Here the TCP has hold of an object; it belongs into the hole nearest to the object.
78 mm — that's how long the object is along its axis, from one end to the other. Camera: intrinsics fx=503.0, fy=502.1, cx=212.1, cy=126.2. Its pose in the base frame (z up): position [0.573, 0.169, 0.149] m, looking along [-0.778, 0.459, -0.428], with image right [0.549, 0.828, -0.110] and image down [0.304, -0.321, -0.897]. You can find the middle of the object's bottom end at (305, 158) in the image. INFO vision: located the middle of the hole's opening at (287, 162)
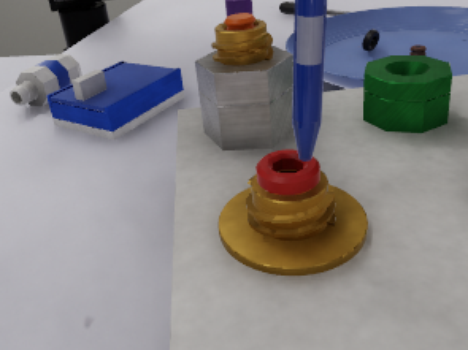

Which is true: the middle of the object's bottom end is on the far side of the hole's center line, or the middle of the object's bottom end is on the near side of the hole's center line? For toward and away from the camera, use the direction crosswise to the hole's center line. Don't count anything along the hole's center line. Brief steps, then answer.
Bottom at (305, 158), hole at (287, 162)
Gap along the axis ≈ 2.2 mm
Pushed straight in, it lands at (305, 165)
Its miss has a component of 3.6 px to the near side
Scale that way ≈ 1.8 px/mm
Offset = 3.6 / 1.8 = 2.0 mm
So: Near side
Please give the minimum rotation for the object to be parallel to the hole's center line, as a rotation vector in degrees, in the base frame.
[4, -1, 0]
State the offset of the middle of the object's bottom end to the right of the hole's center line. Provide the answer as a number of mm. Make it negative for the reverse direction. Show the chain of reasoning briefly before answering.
Bottom at (305, 158), hole at (287, 162)
Gap along the axis ≈ 2.2 mm
Pushed straight in, it lands at (305, 165)
Its miss has a component of 18.0 px right
Scale that way ≈ 3.61 px/mm
Offset = 18.0 / 3.61 = 5.0 mm
So: +5.0
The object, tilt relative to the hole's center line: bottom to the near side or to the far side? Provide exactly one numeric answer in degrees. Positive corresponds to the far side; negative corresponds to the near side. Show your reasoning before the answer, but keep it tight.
If it were straight, the object would be seen about 60° from end-on
It's seen about 62° from end-on
Its top leans 62 - 60 = 2° to the far side, so its bottom points to the near side
So: -2
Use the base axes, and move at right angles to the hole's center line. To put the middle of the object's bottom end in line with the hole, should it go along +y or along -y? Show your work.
Move right ≈ -5.0 mm, along [0.65, 0.76, 0.00]
Move to the far side ≈ 2.0 mm, along [-0.76, 0.65, 0.00]
y: -5.0 × 0.76 + 2.0 × 0.65 = -2.5 mm
So: -y
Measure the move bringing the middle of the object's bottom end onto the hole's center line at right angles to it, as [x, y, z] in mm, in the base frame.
[-4.8, -2.5, 0.0]
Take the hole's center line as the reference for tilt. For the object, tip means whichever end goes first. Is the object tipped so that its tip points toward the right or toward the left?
Its tip points toward the left.
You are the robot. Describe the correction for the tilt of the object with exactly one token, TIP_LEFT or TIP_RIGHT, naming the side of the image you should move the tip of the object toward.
TIP_RIGHT
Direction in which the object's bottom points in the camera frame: [0.04, 0.91, 0.41]
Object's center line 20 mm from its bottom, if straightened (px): (302, 91)
